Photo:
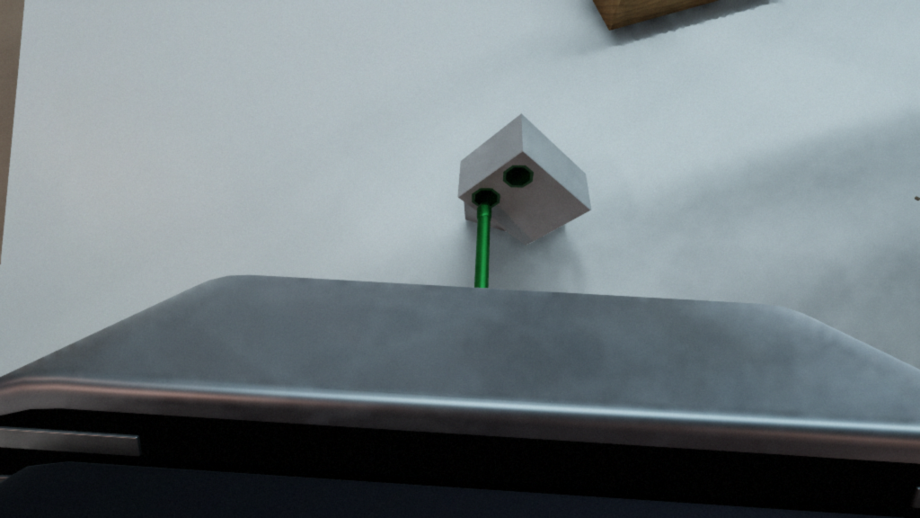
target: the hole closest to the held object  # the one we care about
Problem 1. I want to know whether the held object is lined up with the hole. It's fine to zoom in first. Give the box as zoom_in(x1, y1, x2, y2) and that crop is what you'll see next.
zoom_in(420, 180, 530, 290)
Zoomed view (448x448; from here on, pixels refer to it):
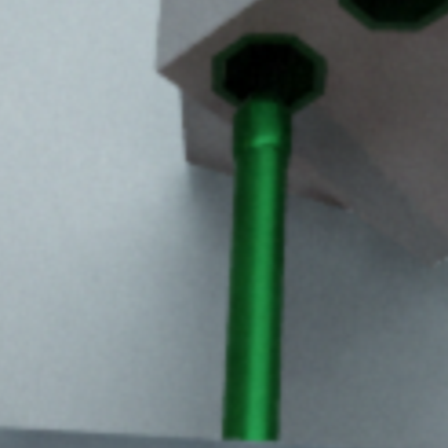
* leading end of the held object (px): (263, 95)
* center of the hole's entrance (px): (269, 75)
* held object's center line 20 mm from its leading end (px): (257, 256)
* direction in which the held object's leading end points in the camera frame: [0.06, -0.85, 0.53]
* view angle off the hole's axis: 45.5 degrees
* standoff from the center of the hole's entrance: 1 mm
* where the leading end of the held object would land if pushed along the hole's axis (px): (264, 86)

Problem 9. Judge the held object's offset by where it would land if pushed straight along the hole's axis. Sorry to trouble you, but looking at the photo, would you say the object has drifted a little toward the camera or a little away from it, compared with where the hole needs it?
away

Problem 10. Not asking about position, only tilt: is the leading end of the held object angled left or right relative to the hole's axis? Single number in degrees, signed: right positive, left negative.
+0.3

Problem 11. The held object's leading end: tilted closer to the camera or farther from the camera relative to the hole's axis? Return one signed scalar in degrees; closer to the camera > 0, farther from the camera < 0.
+4.6

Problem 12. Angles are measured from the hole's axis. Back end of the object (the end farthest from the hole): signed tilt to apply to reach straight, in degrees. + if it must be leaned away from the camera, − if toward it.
-4.6°
